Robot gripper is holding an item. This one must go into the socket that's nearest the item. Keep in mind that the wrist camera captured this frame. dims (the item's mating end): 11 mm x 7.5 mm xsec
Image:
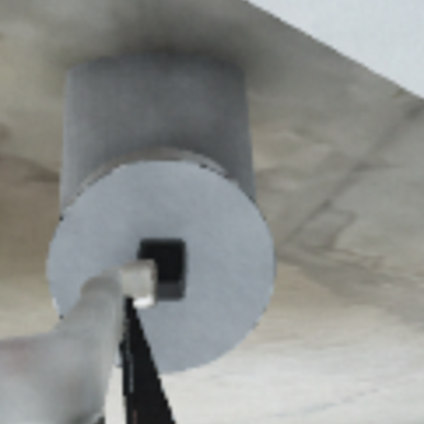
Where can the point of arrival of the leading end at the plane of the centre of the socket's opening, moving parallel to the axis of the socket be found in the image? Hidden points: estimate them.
[141, 280]
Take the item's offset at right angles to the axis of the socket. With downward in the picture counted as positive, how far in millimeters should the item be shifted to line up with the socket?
-3 mm
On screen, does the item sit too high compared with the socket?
No
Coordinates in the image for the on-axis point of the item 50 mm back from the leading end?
[139, 299]
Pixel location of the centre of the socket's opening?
[162, 270]
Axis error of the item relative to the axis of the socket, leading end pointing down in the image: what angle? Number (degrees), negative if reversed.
10.8
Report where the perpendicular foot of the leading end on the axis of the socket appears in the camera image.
[162, 271]
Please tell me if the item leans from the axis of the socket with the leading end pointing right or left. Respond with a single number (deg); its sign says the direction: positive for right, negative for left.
0.5
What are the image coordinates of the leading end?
[141, 282]
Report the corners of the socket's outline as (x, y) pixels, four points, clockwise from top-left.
[137, 238], [188, 239], [186, 300], [136, 300]
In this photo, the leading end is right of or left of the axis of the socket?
Left
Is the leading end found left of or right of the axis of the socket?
Left
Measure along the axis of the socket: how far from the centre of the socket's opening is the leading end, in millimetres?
Hard to tell when looking along the axis: roughly 0 to 8 mm. A side view would help.
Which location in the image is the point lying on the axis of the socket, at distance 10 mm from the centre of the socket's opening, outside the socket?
[163, 280]
